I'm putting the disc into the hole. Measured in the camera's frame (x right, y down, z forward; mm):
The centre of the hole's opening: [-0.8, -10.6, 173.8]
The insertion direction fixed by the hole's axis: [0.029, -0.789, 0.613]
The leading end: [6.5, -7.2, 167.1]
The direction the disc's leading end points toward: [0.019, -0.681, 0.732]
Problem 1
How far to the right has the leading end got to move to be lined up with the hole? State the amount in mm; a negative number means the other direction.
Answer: -7.5
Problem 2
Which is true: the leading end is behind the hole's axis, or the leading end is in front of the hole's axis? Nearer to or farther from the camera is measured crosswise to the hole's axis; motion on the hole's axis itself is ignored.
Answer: In front
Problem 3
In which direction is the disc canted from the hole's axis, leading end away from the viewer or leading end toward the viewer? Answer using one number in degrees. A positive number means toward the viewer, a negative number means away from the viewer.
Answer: -9
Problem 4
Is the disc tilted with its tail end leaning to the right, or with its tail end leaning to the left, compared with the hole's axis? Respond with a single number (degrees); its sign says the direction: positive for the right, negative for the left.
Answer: 1
